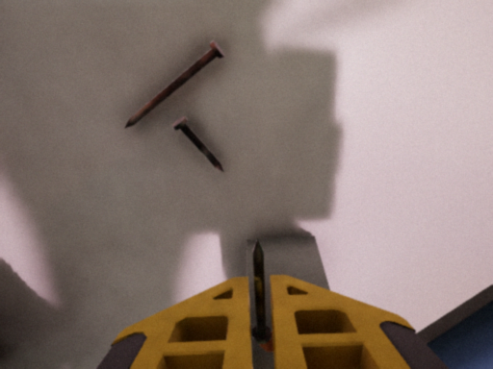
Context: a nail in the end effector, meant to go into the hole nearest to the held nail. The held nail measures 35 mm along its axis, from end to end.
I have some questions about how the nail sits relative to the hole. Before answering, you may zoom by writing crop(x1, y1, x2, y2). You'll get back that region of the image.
crop(190, 229, 330, 369)
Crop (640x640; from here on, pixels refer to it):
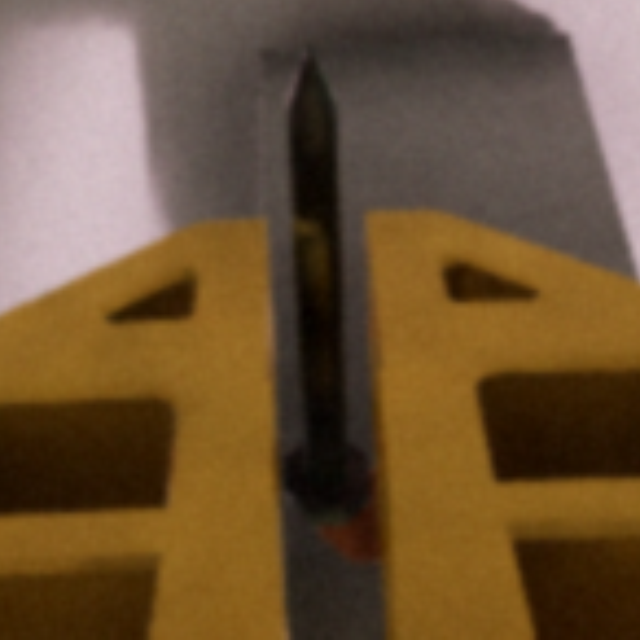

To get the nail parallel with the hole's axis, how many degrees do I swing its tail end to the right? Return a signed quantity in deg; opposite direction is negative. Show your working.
Leading end at (326, 488)
30 mm back along its center line: (311, 116)
If it were straight, that would be at (301, 142)
The difference has a component of 11.9 px to the right
At about 17.84 px/mm, that's 11.9 / 17.84 = 0.7 mm
Its tail end leans asin(0.7 / 30) = 1° that way, so its leading end points to the left
Final answer: -1

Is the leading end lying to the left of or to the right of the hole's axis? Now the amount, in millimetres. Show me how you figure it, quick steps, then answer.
Leading end at (326, 488), hole at (369, 514)
Gap along the axis ≈ 5.6 mm
Pushed straight in, it lands at (331, 542)
Its miss has a component of 40.1 px to the left
Scale that way ≈ 14.8 px/mm
Offset = 40.1 / 14.8 = 2.7 mm
Final answer: 2.7 mm left

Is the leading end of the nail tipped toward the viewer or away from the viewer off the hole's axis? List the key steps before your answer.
If it were straight, the nail would be seen about 36° from end-on
It's seen about 40° from end-on
Its tail end leans 40 - 36 = 4° away from the viewer, so its leading end points toward the viewer
Final answer: toward

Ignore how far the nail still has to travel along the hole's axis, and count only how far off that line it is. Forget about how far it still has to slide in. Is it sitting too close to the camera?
Yes

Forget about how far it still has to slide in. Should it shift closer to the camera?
No
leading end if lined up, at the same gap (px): (366, 460)
